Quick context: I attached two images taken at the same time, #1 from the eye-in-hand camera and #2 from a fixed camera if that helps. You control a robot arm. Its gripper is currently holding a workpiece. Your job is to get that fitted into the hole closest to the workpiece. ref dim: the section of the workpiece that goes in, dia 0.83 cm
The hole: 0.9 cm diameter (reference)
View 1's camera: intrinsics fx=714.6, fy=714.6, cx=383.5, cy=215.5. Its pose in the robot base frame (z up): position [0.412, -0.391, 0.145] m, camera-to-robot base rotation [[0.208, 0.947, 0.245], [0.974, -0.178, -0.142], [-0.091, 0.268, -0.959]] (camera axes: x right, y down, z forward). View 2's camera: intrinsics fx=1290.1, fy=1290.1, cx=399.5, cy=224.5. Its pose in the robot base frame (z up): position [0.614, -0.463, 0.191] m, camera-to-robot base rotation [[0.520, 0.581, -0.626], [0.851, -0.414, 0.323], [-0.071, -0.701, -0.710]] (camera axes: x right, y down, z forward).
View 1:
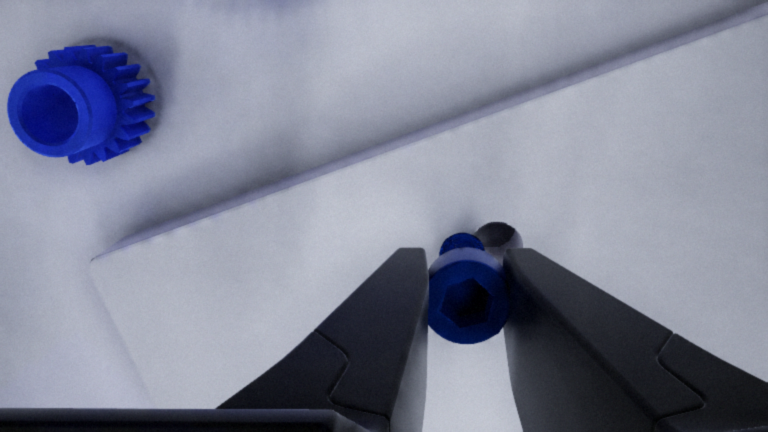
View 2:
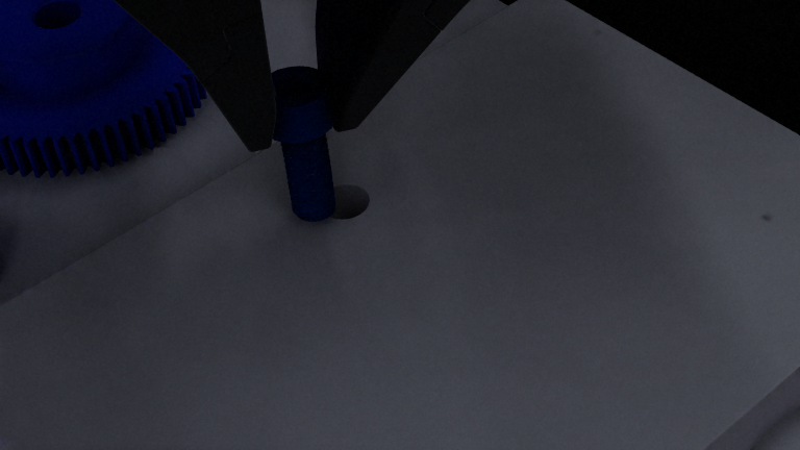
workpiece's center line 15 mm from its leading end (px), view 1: (465, 277)
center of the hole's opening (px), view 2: (344, 200)
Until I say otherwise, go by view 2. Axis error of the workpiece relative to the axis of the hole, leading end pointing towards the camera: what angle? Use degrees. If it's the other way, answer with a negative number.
4
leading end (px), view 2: (314, 208)
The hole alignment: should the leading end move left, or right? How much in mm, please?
5.8 mm right
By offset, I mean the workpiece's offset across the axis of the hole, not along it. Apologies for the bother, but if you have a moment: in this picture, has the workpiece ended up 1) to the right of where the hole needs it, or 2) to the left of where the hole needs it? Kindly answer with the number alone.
2
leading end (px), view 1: (462, 254)
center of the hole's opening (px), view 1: (496, 247)
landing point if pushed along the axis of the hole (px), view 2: (315, 213)
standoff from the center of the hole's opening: 1.4 mm
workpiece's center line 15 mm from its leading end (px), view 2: (303, 145)
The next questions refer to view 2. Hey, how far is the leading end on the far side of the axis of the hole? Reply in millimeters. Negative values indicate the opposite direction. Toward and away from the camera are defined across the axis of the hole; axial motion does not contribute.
-2.2
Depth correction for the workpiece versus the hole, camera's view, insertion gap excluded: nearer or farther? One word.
farther
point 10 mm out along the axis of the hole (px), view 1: (500, 265)
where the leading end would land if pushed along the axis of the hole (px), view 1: (462, 251)
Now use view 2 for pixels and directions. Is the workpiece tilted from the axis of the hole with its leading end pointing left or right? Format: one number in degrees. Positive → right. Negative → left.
0
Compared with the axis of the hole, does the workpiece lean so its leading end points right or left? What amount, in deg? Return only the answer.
0°
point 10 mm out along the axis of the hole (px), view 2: (339, 162)
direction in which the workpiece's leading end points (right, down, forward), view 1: [0.08, -0.20, 0.98]
